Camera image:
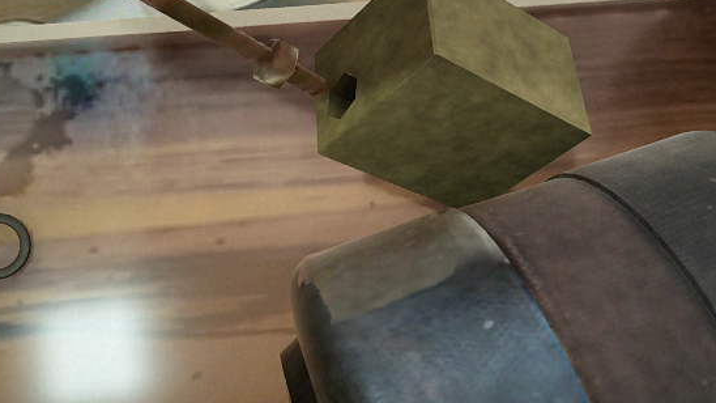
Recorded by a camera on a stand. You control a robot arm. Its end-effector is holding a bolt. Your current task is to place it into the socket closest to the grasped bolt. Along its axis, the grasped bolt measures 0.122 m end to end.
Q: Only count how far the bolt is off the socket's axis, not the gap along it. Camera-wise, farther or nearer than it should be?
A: Farther
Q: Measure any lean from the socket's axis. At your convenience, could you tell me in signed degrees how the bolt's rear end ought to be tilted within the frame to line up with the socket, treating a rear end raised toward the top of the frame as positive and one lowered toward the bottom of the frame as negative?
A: -5°
